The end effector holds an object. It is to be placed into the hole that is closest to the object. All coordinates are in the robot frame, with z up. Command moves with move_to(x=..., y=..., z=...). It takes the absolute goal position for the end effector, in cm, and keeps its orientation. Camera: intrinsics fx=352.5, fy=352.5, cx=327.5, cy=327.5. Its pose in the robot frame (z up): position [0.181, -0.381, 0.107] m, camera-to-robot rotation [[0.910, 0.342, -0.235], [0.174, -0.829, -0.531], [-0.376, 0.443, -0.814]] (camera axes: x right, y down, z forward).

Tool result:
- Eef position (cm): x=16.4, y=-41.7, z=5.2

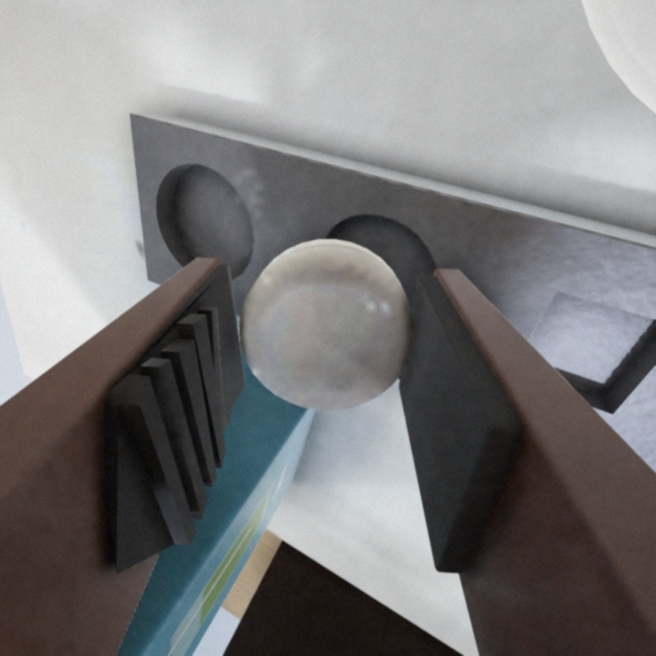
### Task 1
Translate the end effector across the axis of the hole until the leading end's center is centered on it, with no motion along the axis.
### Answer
move_to(x=16.5, y=-42.0, z=5.2)
